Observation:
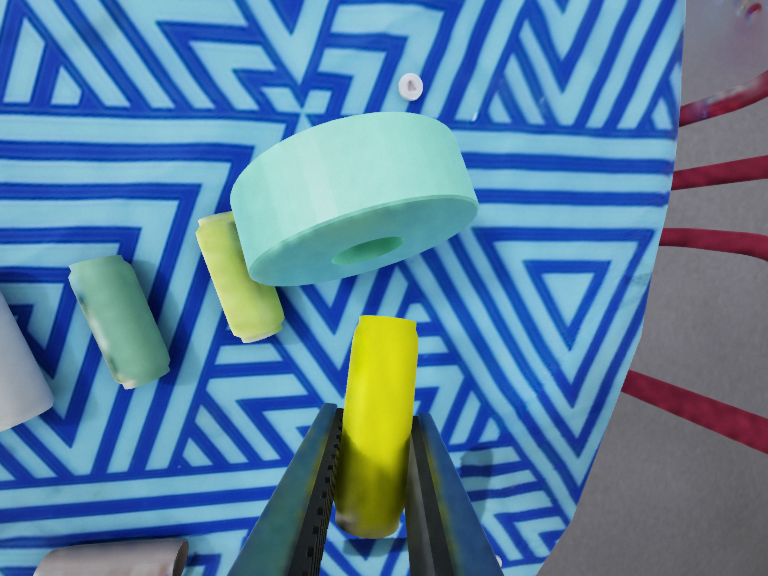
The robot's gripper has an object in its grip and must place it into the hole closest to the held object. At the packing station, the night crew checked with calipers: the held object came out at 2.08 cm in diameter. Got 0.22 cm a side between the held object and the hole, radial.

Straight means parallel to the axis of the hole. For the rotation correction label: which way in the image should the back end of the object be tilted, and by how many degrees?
Right, 23.0°
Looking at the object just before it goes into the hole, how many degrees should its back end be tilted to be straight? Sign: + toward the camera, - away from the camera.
-5.4°
